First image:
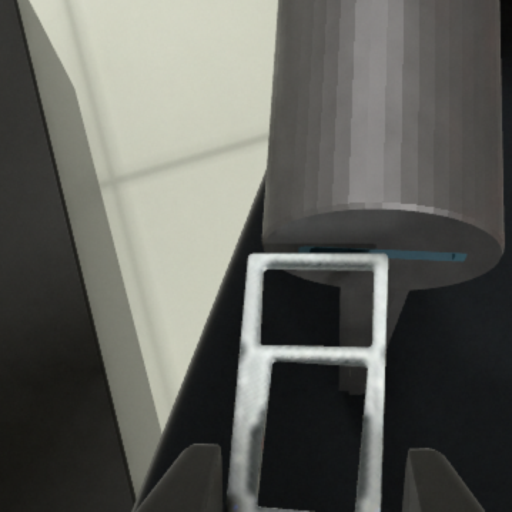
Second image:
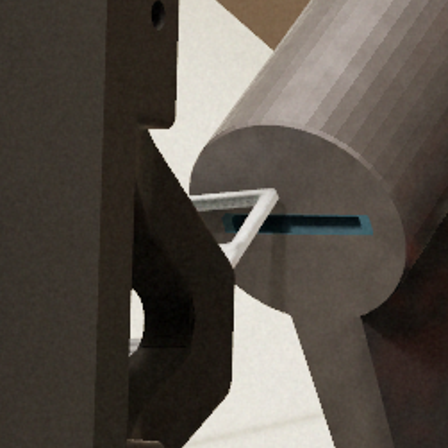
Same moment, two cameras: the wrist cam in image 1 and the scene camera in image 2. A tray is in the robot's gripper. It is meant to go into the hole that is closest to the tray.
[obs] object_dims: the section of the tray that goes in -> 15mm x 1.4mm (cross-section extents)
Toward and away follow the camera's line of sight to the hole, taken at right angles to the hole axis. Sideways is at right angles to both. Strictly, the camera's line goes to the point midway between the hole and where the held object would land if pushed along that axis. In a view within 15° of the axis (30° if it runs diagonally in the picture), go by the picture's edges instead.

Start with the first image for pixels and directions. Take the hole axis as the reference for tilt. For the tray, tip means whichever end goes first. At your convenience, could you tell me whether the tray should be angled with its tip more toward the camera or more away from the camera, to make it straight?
Away
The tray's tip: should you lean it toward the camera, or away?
away
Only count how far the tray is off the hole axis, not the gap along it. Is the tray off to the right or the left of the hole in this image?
The left
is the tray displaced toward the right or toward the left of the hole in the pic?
toward the left
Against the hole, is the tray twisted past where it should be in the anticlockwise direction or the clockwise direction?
anticlockwise
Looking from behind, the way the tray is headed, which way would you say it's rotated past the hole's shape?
Counterclockwise.
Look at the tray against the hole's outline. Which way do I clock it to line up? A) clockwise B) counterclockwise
A
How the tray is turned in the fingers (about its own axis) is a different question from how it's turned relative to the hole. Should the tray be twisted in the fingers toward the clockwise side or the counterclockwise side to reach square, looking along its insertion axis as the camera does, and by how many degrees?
the clockwise side, 6 degrees
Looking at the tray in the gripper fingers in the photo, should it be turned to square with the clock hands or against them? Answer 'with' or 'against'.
with
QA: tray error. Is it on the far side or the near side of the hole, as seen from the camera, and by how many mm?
Near side, 5.2 mm
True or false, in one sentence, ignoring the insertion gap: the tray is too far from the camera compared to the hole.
False, it is not too far from the camera.
